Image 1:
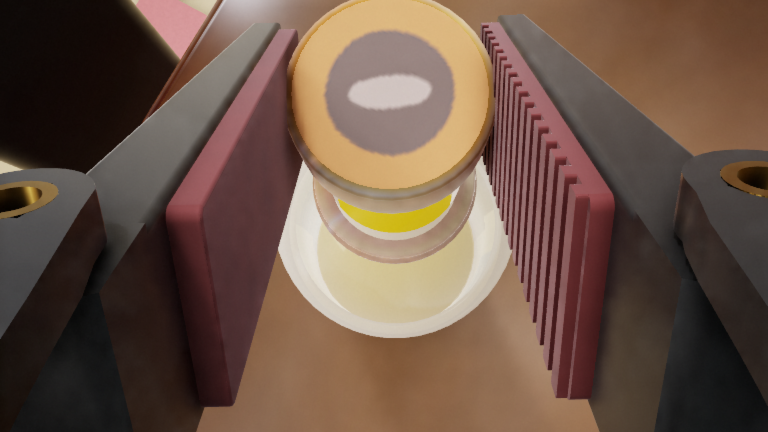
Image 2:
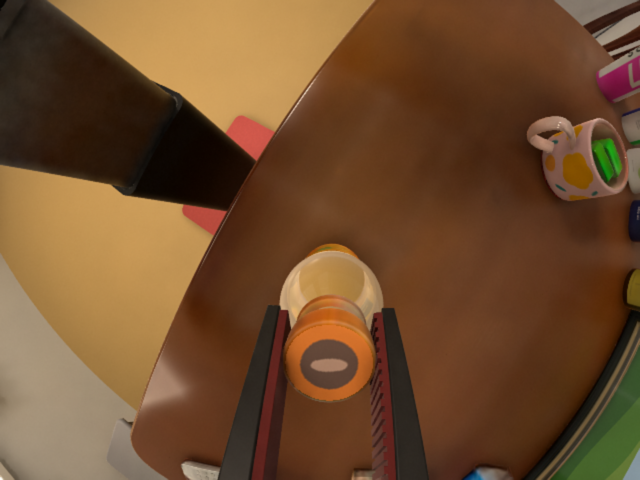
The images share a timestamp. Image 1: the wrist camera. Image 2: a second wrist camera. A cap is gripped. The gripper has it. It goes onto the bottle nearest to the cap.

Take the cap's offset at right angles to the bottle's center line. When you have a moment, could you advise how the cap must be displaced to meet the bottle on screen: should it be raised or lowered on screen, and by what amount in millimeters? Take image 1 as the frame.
Lowered, 4 mm
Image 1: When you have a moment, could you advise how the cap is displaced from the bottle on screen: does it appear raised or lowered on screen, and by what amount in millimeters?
Raised, 4 mm
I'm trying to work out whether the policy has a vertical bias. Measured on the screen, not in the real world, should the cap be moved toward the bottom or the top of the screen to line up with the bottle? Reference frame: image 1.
Bottom
